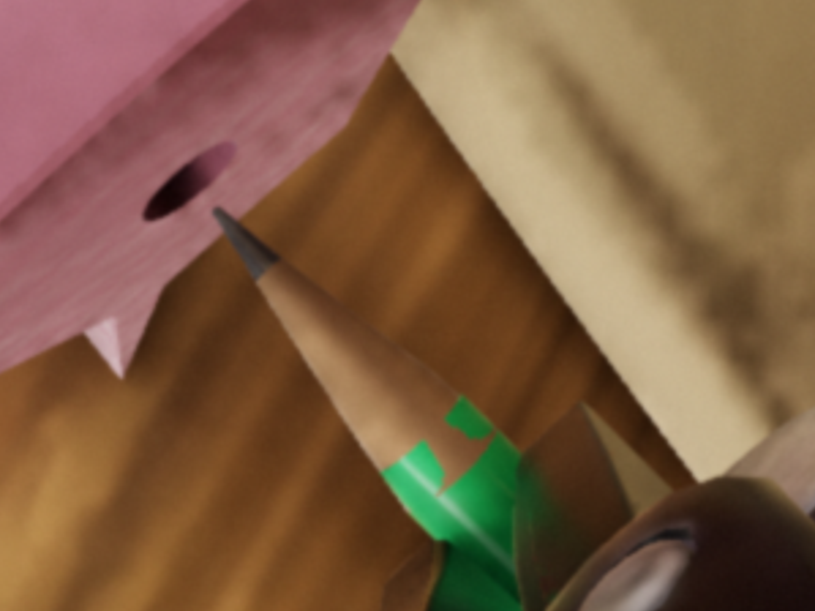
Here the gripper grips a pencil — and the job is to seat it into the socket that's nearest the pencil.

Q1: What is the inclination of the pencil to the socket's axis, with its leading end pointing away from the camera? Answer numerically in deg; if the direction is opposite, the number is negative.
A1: -4

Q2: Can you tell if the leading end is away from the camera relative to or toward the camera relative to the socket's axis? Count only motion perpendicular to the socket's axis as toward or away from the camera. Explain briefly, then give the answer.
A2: Leading end at (213, 207), socket at (190, 181)
Gap along the axis ≈ 2.1 mm
Pushed straight in, it lands at (196, 185)
Its miss has a component of 6.9 px away from the camera
Scale that way ≈ 3.68 px/mm
Offset = 6.9 / 3.68 = 1.9 mm
So: away

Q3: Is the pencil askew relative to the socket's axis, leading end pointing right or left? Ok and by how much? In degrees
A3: 2° left
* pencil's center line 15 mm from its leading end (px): (356, 365)
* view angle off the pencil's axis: 81°
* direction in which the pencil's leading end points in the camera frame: [-0.68, -0.73, -0.02]
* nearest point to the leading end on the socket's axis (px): (208, 203)
